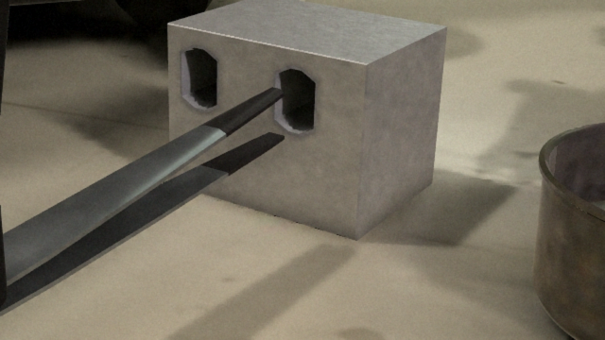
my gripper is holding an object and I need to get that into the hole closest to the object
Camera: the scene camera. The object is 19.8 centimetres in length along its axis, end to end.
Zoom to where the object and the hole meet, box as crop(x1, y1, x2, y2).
crop(160, 0, 390, 230)
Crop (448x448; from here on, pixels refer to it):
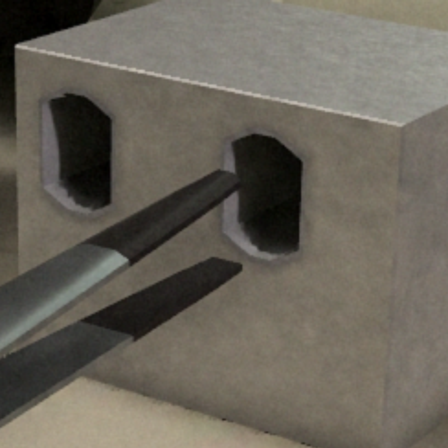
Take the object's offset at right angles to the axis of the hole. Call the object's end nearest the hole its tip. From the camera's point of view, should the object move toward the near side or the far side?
Toward the far side.
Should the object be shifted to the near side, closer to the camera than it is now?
No
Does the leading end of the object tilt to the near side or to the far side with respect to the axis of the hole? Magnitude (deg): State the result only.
2 degrees to the near side
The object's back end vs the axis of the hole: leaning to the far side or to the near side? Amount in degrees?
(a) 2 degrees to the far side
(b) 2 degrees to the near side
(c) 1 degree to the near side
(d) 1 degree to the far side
a
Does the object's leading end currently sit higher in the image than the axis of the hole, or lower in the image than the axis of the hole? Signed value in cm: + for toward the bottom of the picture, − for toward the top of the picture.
0.11
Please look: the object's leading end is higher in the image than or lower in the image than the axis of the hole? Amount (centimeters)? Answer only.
0.11 cm lower
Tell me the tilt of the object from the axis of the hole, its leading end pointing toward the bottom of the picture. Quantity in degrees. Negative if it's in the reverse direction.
-3
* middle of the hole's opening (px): (261, 197)
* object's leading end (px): (226, 222)
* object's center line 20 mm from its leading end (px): (147, 269)
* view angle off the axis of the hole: 36 degrees
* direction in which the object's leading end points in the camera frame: [0.53, -0.37, 0.77]
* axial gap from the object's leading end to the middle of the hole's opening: 1.39 cm
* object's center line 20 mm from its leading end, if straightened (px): (147, 260)
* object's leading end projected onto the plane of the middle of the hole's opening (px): (276, 198)
